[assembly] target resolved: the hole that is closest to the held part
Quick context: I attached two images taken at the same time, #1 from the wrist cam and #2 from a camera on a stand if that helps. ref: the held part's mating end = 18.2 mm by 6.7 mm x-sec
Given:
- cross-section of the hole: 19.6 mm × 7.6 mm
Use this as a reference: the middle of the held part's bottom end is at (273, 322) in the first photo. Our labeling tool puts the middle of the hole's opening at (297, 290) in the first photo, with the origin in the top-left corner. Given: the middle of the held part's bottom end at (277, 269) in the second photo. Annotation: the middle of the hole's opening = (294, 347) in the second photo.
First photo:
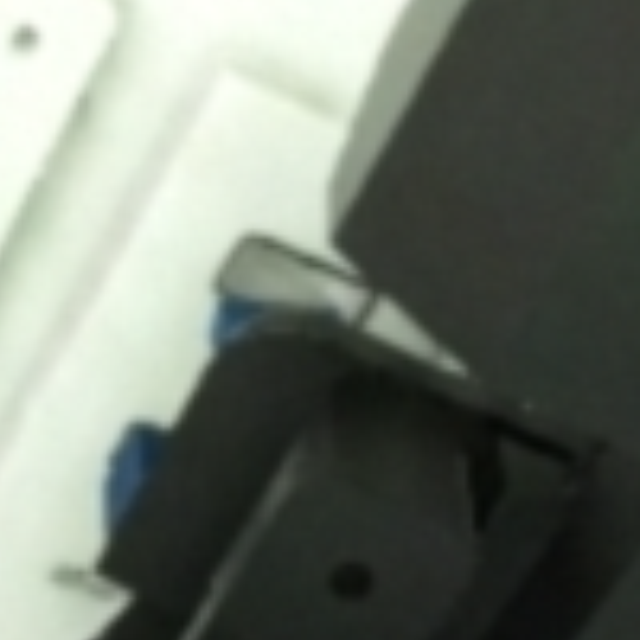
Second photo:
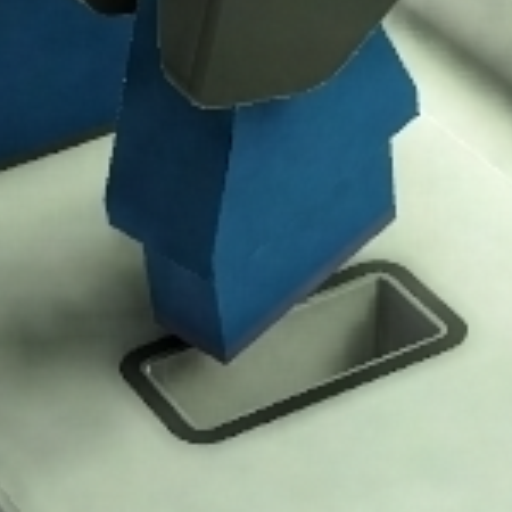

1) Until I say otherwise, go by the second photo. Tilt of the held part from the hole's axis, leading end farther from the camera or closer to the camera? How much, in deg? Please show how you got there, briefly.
If it were straight, the held part would be seen about 53° from end-on
It's seen about 46° from end-on
Its rear end leans 53 - 46 = 7° closer to the camera, so its leading end points farther from the camera
So: Farther, 7°
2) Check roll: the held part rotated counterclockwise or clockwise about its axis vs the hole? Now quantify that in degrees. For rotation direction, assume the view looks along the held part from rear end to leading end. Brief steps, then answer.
Across its leading end, its midline runs from (189, 343) to (360, 199)
Matched to the hole, that would run from (166, 324) to (385, 216)
So it's rolled about 16° counterclockwise
So: Counterclockwise, 16°
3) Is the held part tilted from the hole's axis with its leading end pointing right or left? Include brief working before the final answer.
Leading end at (277, 269)
10 mm back along its center line: (264, 162)
If it were straight, that would be at (276, 152)
The difference has a component of 11.7 px left
At about 14.88 px/mm, that's 11.7 / 14.88 = 0.8 mm
Its rear end leans asin(0.8 / 10) = 5° that way, so its leading end points right
So: Right
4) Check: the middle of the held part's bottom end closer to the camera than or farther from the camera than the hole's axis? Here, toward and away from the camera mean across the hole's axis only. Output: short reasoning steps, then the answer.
The second photo: leading end at (277, 269), hole at (294, 347)
The first photo: leading end at (273, 322), hole at (297, 290)
Let g be the gap along the axis, d the offset away from the second photo's camera, and s the offset to the right in the second photo
s ≈ -1.1 mm
In the second photo it looks 5.4 mm out along the axis: 0.77 g + 0.63 d = 5.4
In the first photo it looks -4.4 mm across the axis (right is positive): -0.96 d - 0.28 s = -4.4
Solving: g = 3.0 mm, d = 4.9 mm
So: Farther
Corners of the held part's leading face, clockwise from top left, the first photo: (217, 298), (338, 306), (327, 345), (208, 338)
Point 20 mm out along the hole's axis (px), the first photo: (316, 368)
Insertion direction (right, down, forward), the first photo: [-0.14, -0.38, 0.92]
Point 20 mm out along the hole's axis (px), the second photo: (294, 105)
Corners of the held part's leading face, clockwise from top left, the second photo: (154, 322), (324, 180), (397, 218), (226, 365)
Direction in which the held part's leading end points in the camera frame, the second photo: [0.16, 0.77, 0.62]
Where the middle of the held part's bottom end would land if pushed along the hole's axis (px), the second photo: (277, 303)
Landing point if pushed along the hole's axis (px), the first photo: (271, 311)
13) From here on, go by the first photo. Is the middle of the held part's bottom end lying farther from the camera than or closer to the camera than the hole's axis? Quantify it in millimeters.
Farther, 2.6 mm
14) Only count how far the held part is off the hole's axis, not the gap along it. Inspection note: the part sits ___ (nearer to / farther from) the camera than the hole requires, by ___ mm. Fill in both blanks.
Farther from, 2.6 mm
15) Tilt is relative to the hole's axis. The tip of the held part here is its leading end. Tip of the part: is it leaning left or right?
Left.
